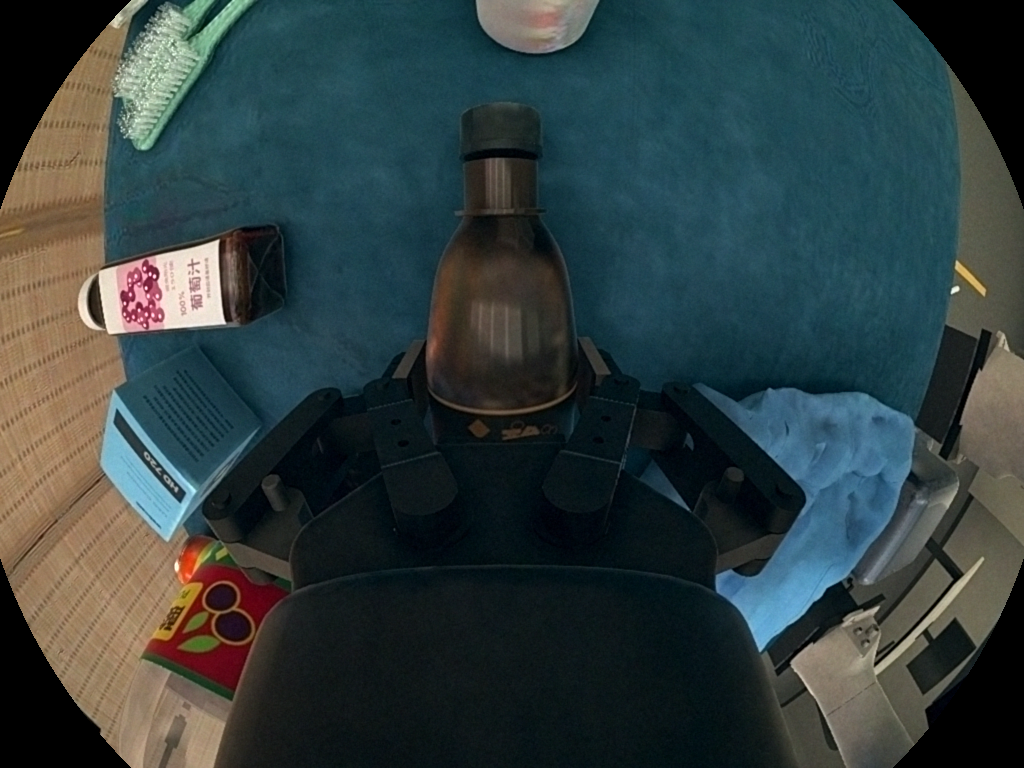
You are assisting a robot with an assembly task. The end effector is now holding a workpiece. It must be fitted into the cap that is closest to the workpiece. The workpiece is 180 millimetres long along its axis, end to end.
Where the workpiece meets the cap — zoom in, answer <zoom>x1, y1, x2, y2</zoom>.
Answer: <zoom>380, 80, 770, 470</zoom>
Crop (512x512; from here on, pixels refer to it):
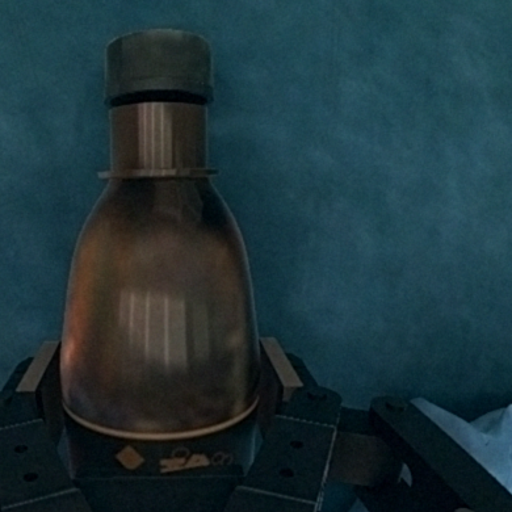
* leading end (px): (158, 108)
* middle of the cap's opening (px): (158, 101)
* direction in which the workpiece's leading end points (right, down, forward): [-0.01, -0.90, -0.44]
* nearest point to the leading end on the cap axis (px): (159, 117)
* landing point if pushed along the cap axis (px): (158, 91)
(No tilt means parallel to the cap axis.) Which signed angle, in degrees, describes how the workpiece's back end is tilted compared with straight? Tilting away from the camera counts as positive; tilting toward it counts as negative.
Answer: +3°
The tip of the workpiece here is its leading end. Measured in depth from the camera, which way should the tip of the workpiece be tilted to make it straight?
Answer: Away from the camera
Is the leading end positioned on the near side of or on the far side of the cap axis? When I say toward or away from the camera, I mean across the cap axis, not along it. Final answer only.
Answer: near side
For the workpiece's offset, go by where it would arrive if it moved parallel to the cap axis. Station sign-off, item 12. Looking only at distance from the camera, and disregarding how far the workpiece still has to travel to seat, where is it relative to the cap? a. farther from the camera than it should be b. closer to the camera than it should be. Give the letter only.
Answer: b
